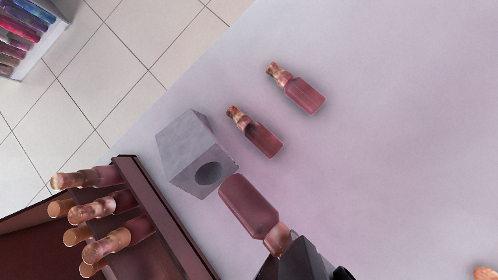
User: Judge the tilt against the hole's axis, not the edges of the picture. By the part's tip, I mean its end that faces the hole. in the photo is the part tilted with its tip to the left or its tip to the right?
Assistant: left
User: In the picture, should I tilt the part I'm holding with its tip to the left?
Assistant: No
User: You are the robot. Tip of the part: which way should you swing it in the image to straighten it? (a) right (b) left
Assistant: a
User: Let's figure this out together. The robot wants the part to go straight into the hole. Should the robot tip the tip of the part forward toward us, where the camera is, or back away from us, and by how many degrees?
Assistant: Back away from us, 12 degrees.
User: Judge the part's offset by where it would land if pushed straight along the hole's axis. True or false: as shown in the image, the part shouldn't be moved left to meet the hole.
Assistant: False
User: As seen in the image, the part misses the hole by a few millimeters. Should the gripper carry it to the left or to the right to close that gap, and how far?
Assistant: To the left, 7 mm
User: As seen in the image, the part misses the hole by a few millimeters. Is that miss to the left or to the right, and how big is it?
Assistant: To the right, 7 mm
